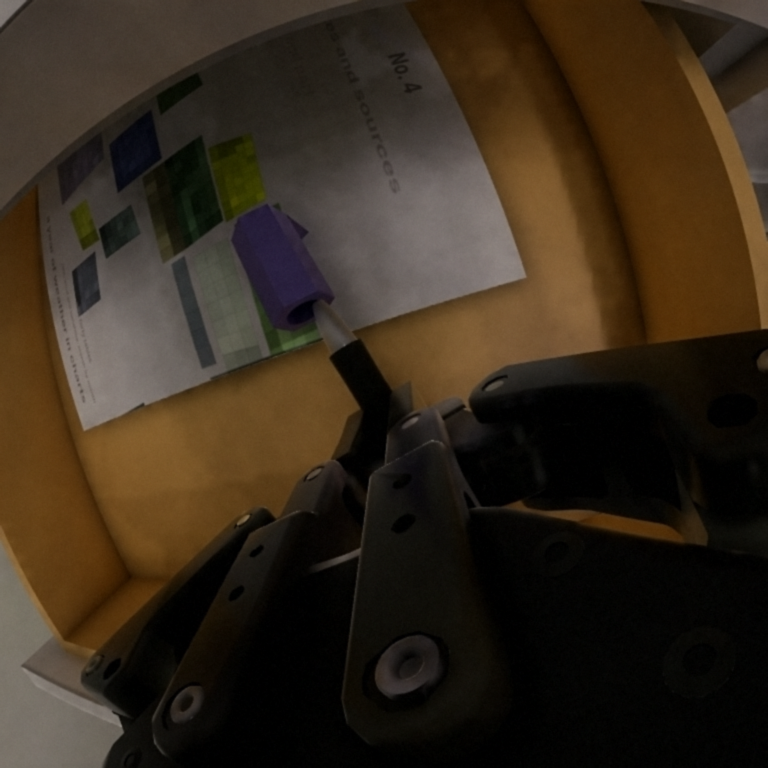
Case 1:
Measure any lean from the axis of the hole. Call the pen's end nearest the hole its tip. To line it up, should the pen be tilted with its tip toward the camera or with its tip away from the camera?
Tilt it 13.7° with its tip away from the camera.
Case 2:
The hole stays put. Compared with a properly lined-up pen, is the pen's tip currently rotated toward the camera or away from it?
The tip is rotated 13.7° toward the camera.
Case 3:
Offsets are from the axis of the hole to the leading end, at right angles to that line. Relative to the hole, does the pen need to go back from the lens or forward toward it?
Back from the lens, 5 mm.
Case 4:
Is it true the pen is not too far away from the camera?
Yes
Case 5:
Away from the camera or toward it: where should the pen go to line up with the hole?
Away from it
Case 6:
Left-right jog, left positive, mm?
5 mm
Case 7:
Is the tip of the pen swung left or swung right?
It's swung left.
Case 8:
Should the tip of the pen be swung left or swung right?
It should be swung right.
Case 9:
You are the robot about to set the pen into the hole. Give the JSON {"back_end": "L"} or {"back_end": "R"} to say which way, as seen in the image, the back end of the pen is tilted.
{"back_end": "R"}
